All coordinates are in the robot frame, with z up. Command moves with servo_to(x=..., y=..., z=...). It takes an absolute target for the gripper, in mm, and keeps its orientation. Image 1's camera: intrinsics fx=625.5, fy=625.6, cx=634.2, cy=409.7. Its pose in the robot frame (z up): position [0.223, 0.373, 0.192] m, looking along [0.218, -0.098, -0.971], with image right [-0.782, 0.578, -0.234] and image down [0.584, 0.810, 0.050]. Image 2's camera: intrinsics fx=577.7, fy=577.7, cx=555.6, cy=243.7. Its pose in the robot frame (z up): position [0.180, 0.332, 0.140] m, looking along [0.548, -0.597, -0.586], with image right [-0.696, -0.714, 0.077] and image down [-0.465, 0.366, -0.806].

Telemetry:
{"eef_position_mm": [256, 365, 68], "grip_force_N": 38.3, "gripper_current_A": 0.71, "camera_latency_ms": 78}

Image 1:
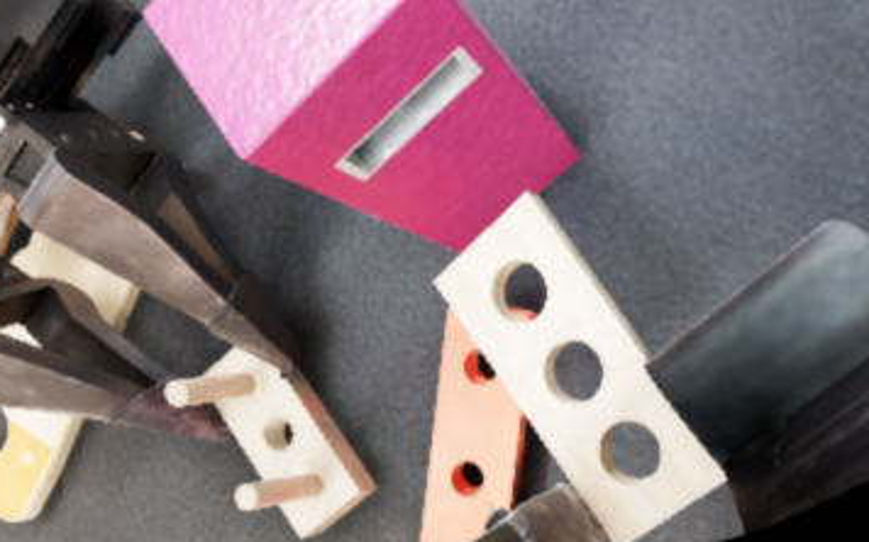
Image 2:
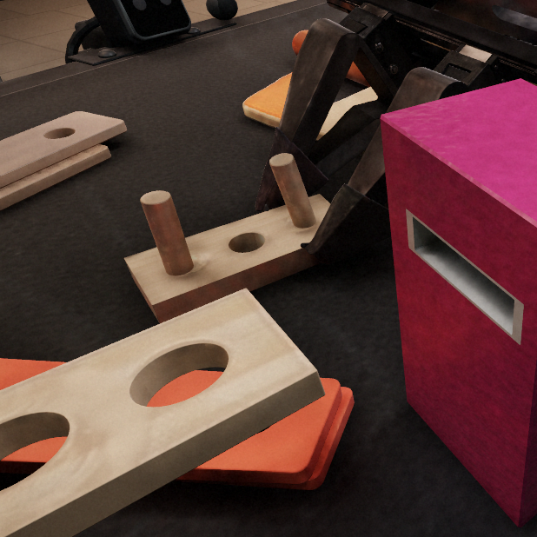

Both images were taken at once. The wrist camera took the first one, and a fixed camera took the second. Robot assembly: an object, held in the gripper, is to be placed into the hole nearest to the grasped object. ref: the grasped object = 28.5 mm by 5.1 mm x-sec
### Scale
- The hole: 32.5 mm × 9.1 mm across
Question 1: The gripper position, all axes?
[256, 365, 68]

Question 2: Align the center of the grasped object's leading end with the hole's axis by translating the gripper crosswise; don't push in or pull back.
servo_to(x=255, y=365, z=65)
